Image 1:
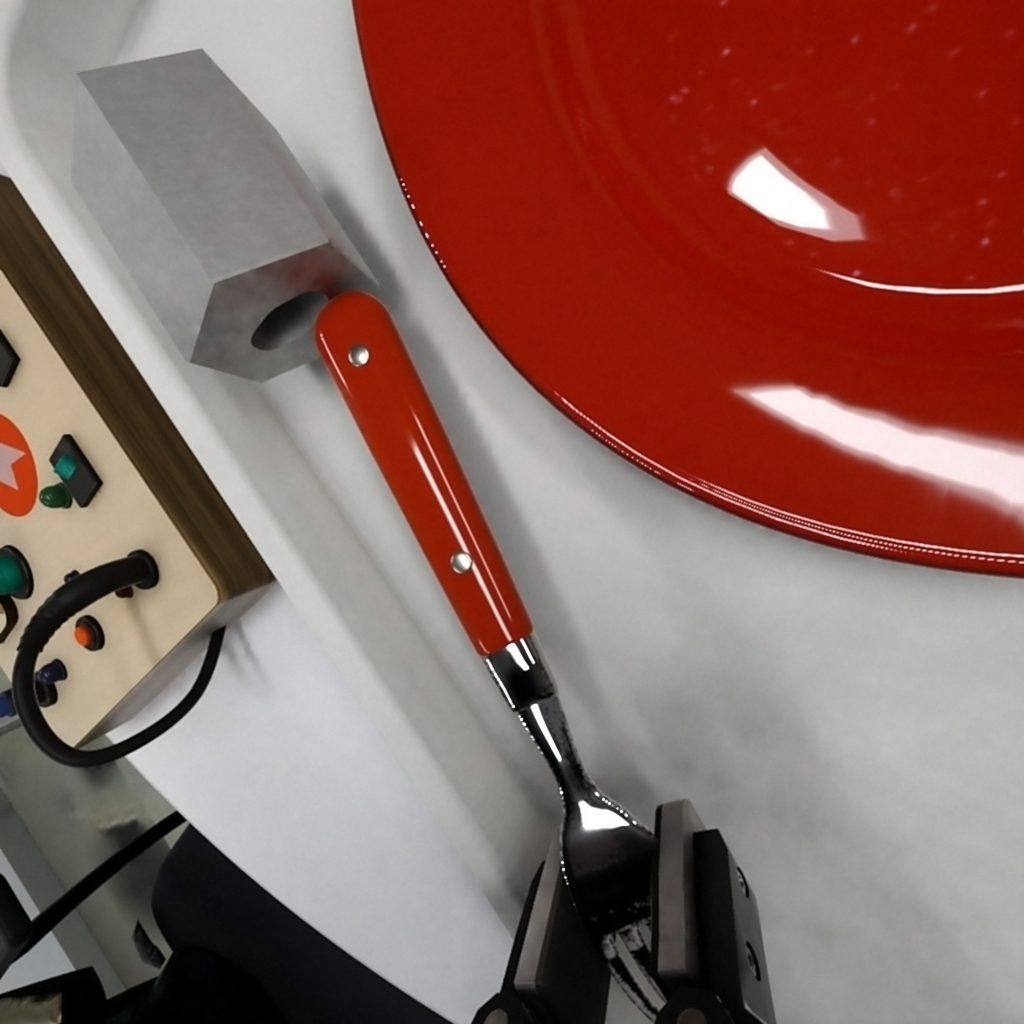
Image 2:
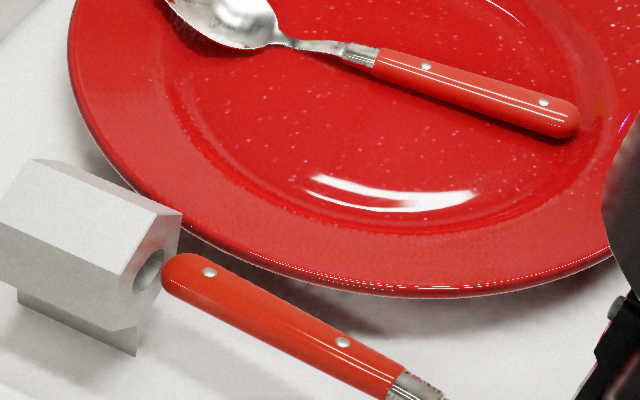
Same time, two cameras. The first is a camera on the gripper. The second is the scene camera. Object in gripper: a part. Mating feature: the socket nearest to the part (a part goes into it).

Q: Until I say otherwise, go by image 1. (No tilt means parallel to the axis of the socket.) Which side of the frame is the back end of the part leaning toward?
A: Left
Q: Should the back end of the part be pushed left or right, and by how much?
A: Right, 7.4°
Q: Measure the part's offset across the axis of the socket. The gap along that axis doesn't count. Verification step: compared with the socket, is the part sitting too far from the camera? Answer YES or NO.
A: YES
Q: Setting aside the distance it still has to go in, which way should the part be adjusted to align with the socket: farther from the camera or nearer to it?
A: Nearer
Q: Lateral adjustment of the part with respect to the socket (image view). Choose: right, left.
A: Left
